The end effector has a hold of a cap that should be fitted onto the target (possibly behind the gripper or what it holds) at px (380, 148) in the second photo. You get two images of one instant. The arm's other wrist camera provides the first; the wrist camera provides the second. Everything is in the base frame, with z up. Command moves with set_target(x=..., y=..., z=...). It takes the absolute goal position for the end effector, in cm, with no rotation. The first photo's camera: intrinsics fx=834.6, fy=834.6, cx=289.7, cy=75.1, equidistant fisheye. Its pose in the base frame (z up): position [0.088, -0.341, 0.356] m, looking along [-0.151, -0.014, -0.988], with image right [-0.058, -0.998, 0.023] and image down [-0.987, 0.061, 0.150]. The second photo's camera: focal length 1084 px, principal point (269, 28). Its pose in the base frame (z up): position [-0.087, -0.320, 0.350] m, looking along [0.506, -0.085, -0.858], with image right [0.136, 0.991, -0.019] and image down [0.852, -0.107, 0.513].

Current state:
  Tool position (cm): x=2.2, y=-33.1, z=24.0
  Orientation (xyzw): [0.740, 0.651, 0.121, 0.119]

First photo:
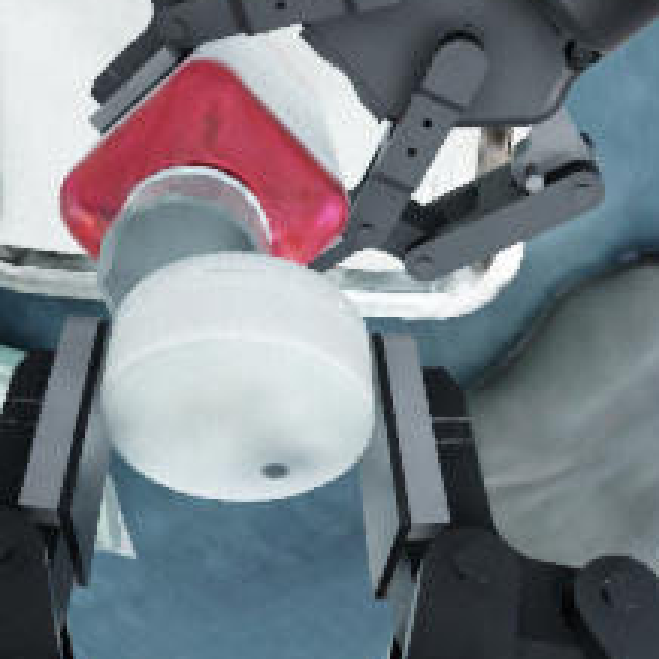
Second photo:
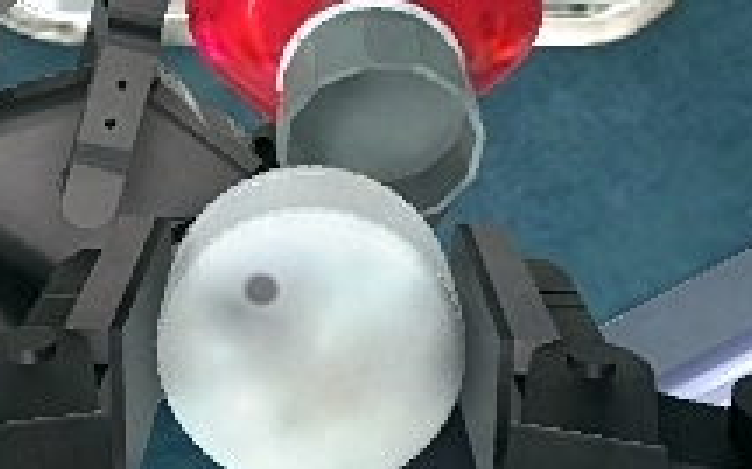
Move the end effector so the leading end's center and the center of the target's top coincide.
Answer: set_target(x=2.1, y=-31.8, z=20.8)
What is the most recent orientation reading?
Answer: [0.740, 0.651, 0.121, 0.119]
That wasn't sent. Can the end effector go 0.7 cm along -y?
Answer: set_target(x=2.2, y=-33.8, z=24.0)
